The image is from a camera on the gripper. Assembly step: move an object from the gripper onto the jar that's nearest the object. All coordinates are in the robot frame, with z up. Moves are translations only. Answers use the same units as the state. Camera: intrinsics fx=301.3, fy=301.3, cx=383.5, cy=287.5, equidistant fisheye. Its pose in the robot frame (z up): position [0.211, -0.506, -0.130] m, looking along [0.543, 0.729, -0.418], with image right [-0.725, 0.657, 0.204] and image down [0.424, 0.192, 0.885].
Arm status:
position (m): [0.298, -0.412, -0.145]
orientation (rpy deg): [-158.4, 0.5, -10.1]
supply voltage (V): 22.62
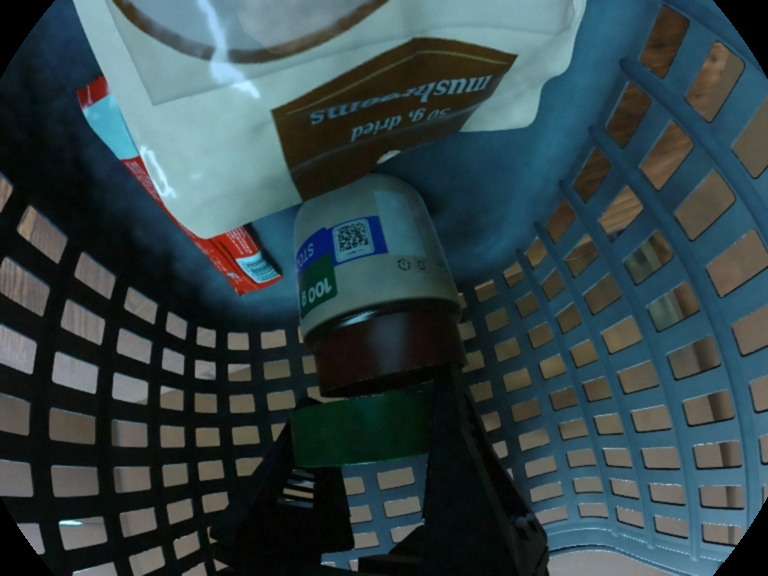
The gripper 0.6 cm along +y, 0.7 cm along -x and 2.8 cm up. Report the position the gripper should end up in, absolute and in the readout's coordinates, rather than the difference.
[0.291, -0.406, -0.117]
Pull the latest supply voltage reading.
22.62 V
